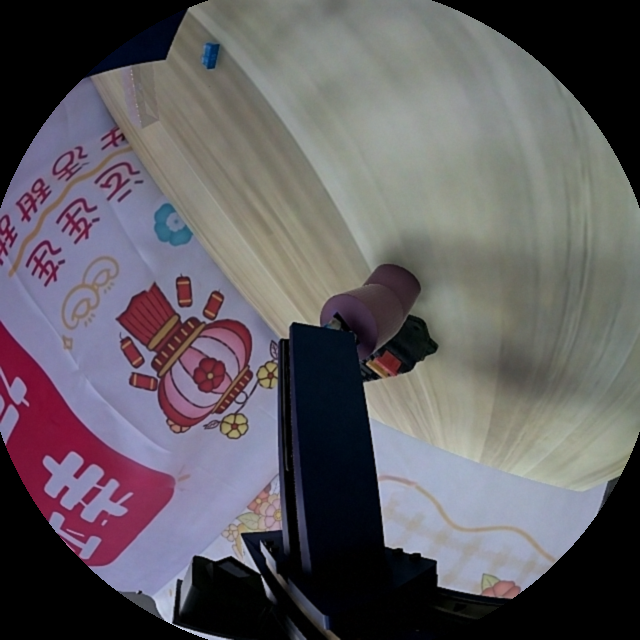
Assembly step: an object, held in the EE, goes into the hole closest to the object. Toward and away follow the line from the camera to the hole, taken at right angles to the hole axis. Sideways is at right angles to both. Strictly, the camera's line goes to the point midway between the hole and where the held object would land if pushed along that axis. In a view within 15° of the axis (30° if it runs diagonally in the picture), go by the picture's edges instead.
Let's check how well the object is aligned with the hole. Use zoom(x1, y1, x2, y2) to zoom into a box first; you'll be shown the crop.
zoom(290, 270, 390, 370)
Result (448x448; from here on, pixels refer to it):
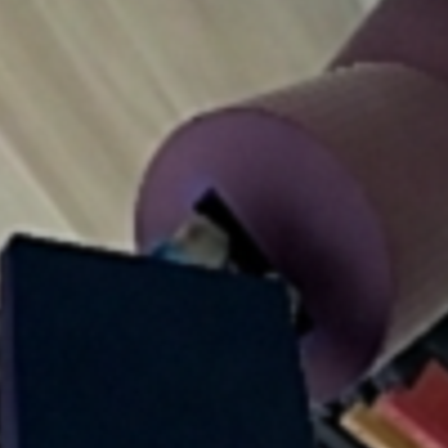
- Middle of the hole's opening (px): [252, 264]
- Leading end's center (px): [249, 254]
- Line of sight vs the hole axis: 40.2°
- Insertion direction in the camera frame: [0.65, -0.28, 0.71]
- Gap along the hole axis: 2.4 mm
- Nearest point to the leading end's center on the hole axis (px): [239, 272]
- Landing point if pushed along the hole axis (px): [263, 247]
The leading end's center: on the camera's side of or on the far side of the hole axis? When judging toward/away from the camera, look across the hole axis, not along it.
Camera's side
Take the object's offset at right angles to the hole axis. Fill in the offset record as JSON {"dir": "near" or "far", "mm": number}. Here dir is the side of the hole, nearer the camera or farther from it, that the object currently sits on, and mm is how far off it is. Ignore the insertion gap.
{"dir": "near", "mm": 2.3}
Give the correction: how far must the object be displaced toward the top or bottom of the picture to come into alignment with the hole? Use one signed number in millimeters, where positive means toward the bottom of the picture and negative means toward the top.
+1.1 mm
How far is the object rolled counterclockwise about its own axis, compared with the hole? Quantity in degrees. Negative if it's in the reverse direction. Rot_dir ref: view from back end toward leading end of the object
0.3
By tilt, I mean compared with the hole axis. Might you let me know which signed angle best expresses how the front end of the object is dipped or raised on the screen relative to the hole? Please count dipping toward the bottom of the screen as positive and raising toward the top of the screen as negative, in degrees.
-22.1°
